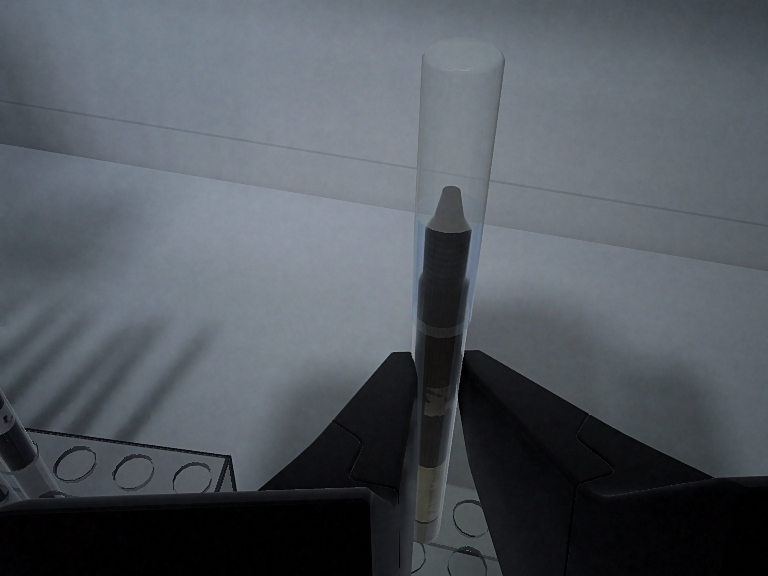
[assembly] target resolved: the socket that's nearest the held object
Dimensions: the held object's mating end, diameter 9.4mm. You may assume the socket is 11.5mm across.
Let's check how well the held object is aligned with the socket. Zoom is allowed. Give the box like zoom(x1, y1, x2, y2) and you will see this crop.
zoom(320, 426, 470, 576)
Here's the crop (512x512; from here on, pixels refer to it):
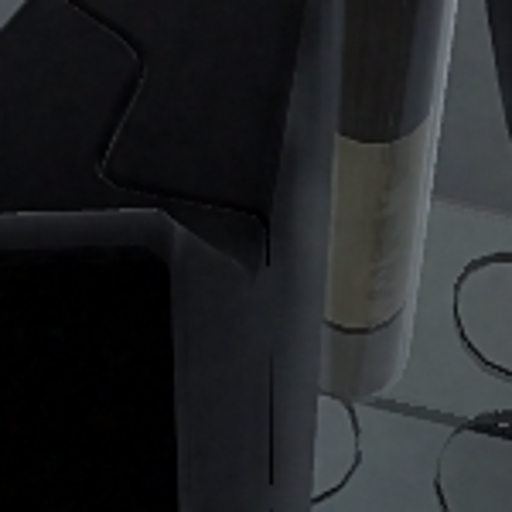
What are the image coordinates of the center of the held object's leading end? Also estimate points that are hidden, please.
[350, 346]
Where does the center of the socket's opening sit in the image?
[293, 430]
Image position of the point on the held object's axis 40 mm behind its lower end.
[371, 93]
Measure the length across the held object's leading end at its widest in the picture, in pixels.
120 px
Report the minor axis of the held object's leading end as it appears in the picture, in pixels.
113 px
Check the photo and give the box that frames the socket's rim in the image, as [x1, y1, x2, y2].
[228, 364, 359, 499]
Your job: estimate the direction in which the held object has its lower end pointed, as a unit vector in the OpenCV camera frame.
[0.01, 0.72, 0.70]
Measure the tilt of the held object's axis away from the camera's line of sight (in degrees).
23 deg
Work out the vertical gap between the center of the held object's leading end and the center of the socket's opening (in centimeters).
1.8 cm
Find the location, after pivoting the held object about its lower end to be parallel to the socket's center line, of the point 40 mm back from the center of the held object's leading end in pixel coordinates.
[425, 86]
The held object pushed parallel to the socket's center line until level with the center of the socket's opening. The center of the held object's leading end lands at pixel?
[323, 437]
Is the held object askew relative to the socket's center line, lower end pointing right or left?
Right
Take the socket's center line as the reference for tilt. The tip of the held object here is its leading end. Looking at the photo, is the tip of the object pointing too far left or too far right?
It's pointing too far right.
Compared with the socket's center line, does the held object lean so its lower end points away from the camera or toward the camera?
Away
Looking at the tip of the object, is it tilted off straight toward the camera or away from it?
Away
